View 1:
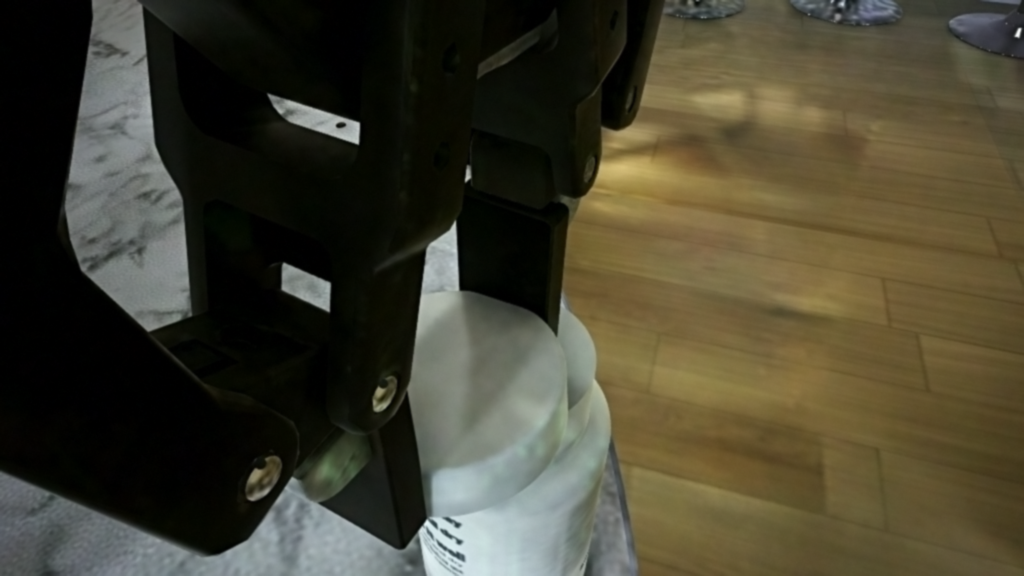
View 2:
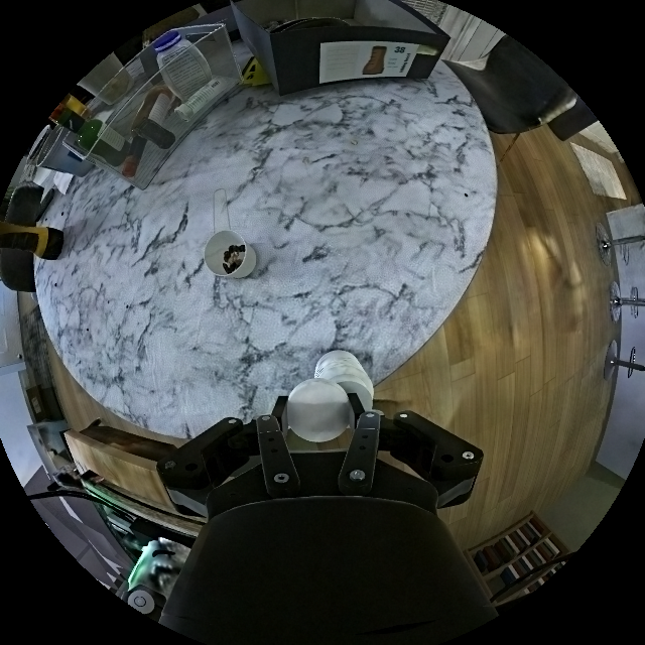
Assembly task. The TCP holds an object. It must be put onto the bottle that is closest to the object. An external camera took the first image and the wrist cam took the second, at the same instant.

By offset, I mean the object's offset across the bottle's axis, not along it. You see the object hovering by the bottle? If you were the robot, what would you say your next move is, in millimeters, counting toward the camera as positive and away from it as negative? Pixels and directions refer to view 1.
-17.5 mm
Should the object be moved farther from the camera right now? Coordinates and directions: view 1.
Yes
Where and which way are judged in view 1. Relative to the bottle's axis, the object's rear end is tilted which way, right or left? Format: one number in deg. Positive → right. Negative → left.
-4
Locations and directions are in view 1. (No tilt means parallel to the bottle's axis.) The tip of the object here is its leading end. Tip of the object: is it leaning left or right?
Right.
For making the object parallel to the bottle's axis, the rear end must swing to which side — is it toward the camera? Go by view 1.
Yes
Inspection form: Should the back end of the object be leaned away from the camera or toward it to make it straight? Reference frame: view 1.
The back end should be leaned 3° toward the camera.
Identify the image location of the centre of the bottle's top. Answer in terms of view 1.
[506, 353]
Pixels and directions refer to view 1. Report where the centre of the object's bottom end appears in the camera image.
[450, 412]
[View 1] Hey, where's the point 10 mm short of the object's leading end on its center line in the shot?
[444, 379]
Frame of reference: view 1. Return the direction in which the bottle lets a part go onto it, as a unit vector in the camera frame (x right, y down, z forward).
[-0.01, 0.73, 0.68]
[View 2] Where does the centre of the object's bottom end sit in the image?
[318, 407]
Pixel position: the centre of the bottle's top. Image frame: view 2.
[346, 405]
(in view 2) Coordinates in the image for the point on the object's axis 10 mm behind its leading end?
[318, 412]
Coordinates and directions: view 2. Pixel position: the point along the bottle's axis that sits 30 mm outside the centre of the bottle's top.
[351, 424]
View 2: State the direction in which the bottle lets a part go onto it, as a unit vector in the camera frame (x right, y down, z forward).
[-0.01, -0.08, 1.00]
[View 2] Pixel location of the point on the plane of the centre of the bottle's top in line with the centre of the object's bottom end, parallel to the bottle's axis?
[318, 406]
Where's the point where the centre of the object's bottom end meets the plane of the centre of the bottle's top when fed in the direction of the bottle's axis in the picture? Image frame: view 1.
[451, 420]
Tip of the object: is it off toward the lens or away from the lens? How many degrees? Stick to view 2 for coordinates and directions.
Away from the lens, 5°
